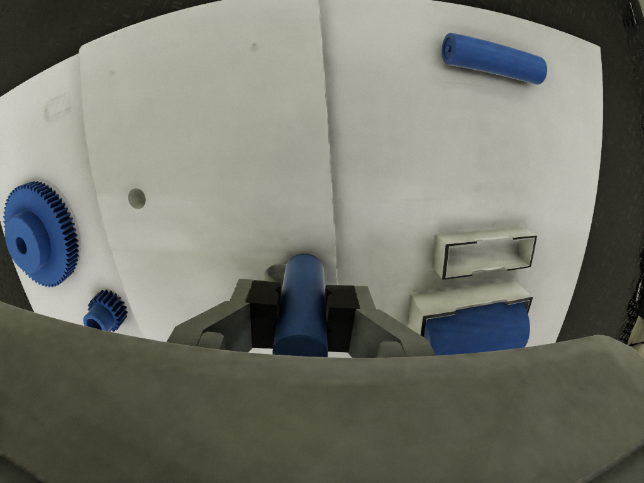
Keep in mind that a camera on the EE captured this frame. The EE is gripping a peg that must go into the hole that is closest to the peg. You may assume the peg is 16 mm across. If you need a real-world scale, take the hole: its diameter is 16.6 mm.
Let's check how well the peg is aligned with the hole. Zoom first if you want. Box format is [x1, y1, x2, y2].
[240, 230, 430, 420]
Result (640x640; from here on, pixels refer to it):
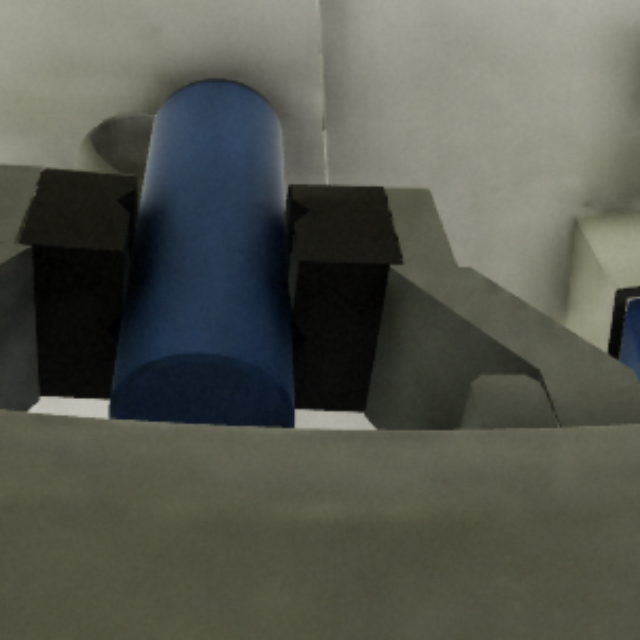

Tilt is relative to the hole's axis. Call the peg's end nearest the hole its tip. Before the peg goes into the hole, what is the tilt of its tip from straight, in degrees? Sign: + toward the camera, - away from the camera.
+4°

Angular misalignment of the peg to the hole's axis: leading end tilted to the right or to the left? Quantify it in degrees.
1° right

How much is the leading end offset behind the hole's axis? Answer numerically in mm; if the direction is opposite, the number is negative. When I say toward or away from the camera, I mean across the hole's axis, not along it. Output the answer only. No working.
-7
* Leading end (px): (217, 133)
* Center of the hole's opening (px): (140, 172)
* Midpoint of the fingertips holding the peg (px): (210, 228)
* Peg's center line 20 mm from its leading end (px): (211, 229)
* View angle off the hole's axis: 30°
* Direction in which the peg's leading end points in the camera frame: [-0.02, -0.43, 0.90]
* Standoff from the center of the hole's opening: 2 mm
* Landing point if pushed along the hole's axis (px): (217, 128)
